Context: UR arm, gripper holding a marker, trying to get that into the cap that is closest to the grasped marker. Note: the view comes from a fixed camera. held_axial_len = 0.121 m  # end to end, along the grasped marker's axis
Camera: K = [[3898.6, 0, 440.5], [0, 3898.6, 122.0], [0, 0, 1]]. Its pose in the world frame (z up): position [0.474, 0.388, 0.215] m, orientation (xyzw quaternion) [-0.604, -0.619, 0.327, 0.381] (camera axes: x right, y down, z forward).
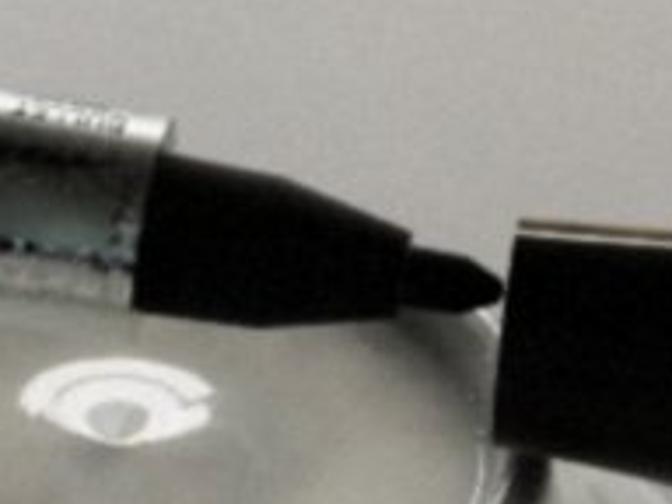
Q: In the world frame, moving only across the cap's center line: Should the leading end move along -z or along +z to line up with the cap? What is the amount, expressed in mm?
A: 3.3 mm -z
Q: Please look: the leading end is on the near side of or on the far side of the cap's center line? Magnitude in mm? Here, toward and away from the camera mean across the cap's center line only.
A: Hard to tell from this view: somewhere between 13.0 mm to the near side and 7.0 mm to the far side. A closer look or another angle would help.
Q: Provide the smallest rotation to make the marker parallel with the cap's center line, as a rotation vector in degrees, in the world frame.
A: [4, 0, 0]
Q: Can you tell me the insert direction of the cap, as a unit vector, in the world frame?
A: [0.14, 0.99, 0.01]
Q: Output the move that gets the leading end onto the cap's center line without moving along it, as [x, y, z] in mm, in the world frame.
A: [-0.3, 0.1, -3.3]
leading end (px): [505, 292]
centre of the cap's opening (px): [506, 332]
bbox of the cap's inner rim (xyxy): [493, 233, 518, 431]
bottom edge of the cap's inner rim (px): [494, 433]
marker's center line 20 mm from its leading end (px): [208, 241]
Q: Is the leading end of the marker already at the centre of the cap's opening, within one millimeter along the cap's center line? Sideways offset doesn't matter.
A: yes
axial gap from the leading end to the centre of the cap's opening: 0.3 mm
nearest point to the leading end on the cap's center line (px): [502, 331]
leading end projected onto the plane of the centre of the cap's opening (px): [509, 293]
